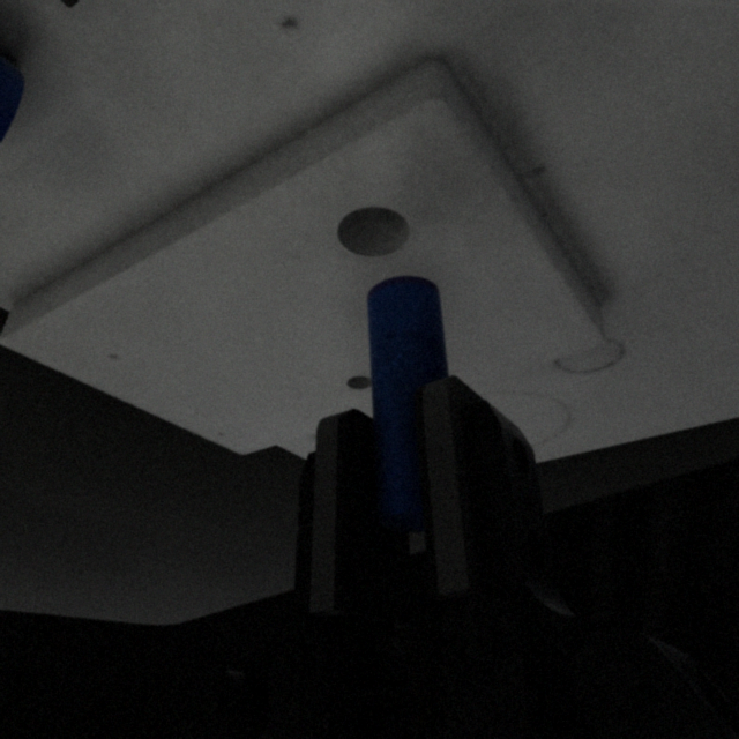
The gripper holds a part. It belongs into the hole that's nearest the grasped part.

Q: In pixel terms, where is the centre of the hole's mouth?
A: [373, 233]

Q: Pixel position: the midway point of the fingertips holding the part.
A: [410, 447]

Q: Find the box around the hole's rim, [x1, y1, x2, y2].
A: [338, 207, 409, 256]

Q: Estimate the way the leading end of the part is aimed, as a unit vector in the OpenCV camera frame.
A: [-0.04, -0.87, 0.49]

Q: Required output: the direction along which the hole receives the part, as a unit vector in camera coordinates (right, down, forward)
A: [-0.01, -0.87, 0.50]

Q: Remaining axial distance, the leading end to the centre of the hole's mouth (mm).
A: 18.3 mm

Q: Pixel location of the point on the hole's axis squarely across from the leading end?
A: [374, 296]

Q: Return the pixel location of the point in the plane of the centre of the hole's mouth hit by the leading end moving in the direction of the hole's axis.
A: [400, 231]

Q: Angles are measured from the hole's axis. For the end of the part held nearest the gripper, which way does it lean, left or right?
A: right

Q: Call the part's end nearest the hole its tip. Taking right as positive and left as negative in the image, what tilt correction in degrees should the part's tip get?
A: 1.8°

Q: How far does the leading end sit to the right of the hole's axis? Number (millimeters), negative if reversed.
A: 6.4

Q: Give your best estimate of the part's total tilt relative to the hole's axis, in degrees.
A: 1.9 deg
